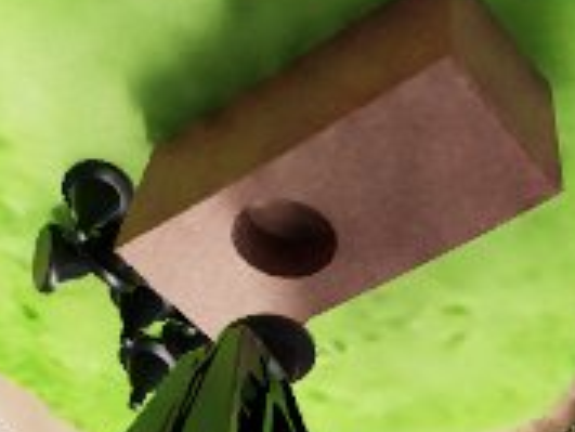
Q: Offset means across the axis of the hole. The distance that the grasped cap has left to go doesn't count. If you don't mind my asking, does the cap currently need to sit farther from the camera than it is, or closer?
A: closer
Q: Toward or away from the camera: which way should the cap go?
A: Toward the camera
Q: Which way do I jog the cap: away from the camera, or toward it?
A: toward
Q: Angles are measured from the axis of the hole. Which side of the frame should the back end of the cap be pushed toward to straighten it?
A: Left
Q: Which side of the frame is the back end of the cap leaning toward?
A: Right
